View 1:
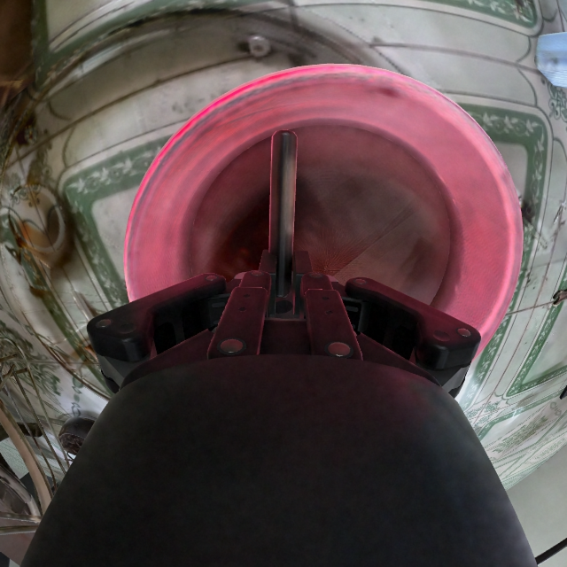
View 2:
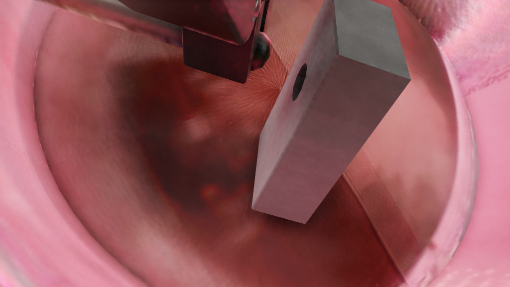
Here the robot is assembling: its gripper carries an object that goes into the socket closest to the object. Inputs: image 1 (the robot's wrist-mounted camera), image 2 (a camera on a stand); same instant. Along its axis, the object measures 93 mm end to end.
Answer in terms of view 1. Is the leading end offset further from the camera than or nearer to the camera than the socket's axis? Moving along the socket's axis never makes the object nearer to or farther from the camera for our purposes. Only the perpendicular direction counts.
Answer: Nearer
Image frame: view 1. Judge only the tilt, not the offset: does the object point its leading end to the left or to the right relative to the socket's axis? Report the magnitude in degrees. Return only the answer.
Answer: Left, 9°
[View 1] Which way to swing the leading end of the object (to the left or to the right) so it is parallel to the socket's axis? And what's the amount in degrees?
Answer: Right, 9°
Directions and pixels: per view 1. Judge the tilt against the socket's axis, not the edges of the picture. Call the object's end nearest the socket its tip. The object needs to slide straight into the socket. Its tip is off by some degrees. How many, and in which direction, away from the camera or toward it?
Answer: 9 degrees, toward the camera.
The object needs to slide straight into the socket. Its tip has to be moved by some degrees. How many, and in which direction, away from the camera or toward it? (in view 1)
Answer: 9 degrees, away from the camera.
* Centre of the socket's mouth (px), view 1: [281, 306]
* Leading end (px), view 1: [279, 296]
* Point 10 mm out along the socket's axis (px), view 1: [280, 293]
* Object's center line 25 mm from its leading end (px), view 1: [280, 255]
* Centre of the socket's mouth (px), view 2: [299, 82]
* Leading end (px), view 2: [270, 55]
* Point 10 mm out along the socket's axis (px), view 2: [272, 73]
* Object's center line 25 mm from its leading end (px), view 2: [198, 33]
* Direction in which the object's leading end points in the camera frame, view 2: [0.95, 0.32, -0.06]
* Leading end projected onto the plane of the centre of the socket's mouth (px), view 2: [307, 68]
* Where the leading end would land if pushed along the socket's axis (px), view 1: [281, 314]
